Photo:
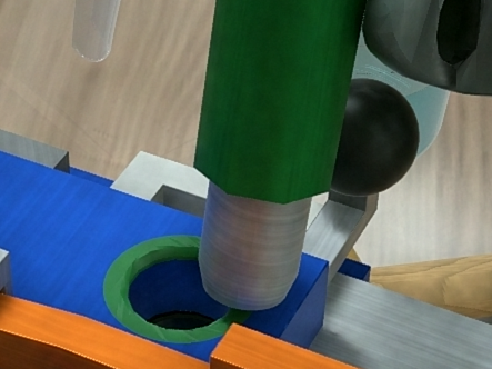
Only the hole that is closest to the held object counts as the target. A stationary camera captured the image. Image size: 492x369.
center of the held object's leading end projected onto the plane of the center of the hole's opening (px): [243, 296]
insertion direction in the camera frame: [0.03, 0.71, 0.70]
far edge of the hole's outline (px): [182, 248]
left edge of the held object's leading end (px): [200, 282]
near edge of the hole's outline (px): [179, 328]

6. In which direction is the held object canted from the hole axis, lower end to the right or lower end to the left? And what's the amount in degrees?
left, 6°

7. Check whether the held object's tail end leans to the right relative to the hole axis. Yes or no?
yes
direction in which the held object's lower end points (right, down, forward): [-0.08, 0.82, 0.57]
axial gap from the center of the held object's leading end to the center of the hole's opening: 2.0 mm
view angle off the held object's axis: 57°

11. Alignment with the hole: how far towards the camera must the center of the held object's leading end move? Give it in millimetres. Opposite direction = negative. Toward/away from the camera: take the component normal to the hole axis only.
-1.8

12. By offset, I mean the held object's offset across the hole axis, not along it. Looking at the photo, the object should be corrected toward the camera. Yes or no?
No
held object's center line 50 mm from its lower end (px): [289, 15]

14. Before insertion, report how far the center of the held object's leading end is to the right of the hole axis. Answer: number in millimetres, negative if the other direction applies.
+10.8

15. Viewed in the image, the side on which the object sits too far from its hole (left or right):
Right

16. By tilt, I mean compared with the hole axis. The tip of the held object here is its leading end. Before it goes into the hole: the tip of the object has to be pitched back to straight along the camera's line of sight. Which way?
Away from the lens

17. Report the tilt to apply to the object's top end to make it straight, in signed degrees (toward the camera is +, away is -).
+10°
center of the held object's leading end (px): [244, 287]
